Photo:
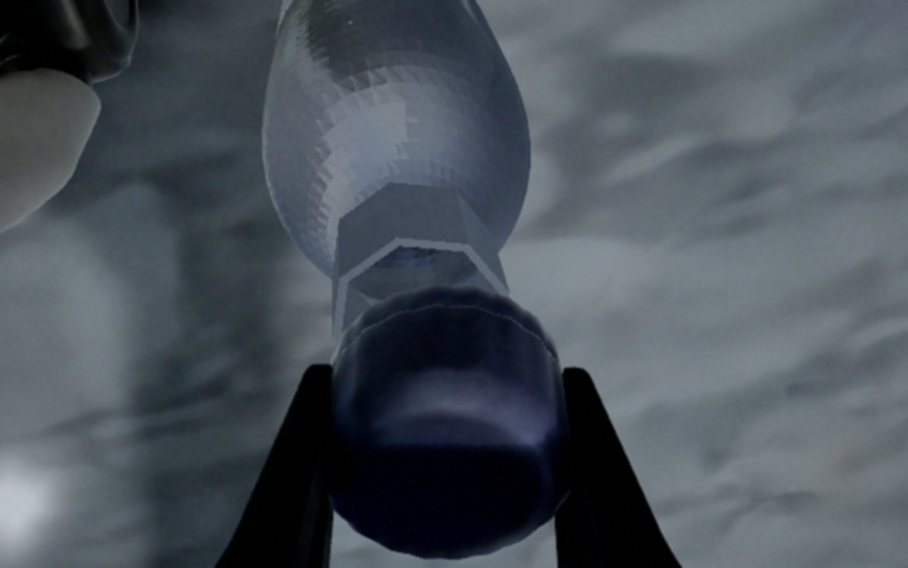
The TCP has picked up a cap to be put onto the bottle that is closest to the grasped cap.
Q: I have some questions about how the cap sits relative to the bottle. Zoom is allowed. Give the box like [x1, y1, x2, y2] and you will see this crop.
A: [210, 128, 650, 568]
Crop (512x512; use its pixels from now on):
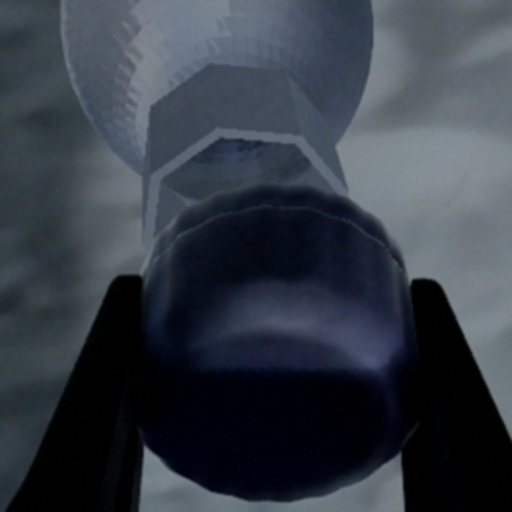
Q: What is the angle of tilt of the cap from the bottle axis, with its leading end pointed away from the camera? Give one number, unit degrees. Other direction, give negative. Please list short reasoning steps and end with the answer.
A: If it were straight, the cap would be seen about 36° from end-on
It's seen about 40° from end-on
Its rear end leans 40 - 36 = 4° away from the camera, so its leading end points toward the camera
Answer: -4
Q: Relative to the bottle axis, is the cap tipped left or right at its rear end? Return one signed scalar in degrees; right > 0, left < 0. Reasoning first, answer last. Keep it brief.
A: Leading end at (274, 280)
20 mm back along its center line: (276, 392)
If it were straight, that would be at (291, 379)
The difference has a component of 16.0 px left
At about 8.64 px/mm, that's 16.0 / 8.64 = 1.9 mm
Its rear end leans asin(1.9 / 20) = 5° that way, so its leading end points right
Answer: -5
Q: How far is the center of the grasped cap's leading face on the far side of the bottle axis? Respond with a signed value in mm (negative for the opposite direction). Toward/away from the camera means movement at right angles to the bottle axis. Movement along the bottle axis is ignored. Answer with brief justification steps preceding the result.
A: Leading end at (274, 280), bottle at (245, 218)
Gap along the axis ≈ 12.5 mm
Pushed straight on, it lands at (265, 228)
Its miss has a component of 13.0 px away from the camera
Scale that way ≈ 6.06 px/mm
Offset = 13.0 / 6.06 = 2.1 mm
Answer: +2.1
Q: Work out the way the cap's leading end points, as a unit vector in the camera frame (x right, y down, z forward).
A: [-0.02, -0.58, 0.81]
